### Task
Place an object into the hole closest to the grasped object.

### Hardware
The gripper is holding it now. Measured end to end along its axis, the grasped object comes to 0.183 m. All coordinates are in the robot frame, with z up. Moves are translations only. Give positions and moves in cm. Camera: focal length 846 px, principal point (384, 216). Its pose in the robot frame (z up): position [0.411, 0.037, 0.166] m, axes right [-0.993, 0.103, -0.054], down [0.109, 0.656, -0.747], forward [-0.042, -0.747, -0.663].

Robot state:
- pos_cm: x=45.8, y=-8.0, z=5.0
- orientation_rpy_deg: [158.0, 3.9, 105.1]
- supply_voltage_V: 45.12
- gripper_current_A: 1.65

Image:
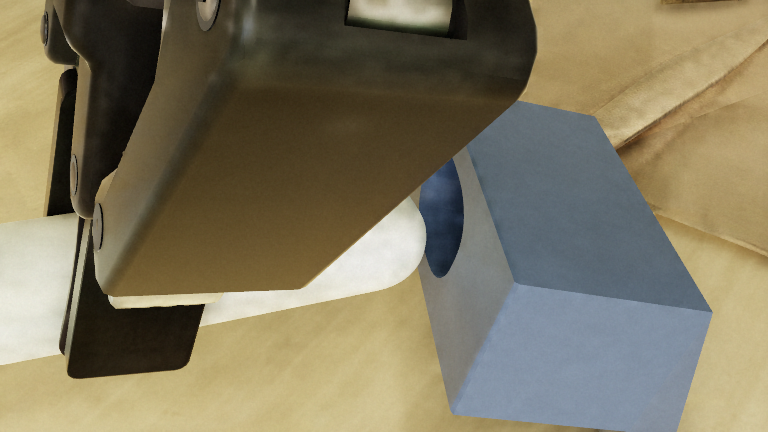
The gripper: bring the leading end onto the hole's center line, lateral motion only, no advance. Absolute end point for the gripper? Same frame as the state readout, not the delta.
x=45.7, y=-8.3, z=5.2
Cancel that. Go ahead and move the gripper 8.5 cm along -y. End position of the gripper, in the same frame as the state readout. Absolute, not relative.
x=45.8, y=-16.5, z=5.0
